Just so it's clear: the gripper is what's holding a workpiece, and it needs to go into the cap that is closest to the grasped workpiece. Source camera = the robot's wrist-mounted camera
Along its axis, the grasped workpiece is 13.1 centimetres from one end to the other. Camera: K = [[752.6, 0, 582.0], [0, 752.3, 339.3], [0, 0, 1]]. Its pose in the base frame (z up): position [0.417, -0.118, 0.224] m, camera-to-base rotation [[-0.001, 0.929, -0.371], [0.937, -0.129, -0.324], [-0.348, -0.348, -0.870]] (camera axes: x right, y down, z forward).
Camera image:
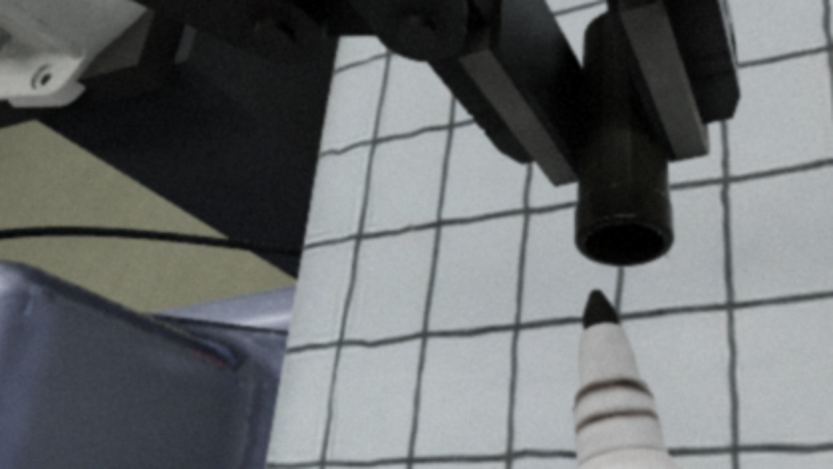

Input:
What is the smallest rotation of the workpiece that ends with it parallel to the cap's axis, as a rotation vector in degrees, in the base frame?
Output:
[0, 7, -10]
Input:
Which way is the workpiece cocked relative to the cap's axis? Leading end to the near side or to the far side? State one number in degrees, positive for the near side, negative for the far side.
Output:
-9.4
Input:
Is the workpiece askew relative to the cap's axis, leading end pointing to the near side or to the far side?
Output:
Far side
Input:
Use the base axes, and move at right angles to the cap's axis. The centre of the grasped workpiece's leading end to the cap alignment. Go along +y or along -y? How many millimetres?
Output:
+y, 3.4 mm
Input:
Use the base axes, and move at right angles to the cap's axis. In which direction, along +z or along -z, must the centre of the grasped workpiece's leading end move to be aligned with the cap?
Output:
-z
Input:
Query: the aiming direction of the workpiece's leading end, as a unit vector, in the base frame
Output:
[-0.98, -0.17, -0.13]
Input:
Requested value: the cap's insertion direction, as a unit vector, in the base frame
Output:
[-1.00, 0.00, -0.01]
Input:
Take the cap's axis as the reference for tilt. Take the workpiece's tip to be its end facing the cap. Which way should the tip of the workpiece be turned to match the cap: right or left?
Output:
Right
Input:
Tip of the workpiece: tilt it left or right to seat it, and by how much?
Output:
Right by 7.5°
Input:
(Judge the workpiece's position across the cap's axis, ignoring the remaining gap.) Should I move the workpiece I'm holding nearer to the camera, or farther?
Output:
I should move it farther.
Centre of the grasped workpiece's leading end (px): (595, 291)
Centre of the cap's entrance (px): (624, 244)
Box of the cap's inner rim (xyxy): [584, 223, 664, 263]
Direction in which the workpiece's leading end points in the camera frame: [-0.12, -0.84, 0.53]
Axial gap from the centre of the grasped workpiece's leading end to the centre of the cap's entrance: 9.8 mm
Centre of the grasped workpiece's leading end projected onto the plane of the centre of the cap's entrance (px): (595, 235)
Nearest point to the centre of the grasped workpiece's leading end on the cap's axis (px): (625, 299)
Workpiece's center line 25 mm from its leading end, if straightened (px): (595, 452)
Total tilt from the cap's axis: 12.0 degrees
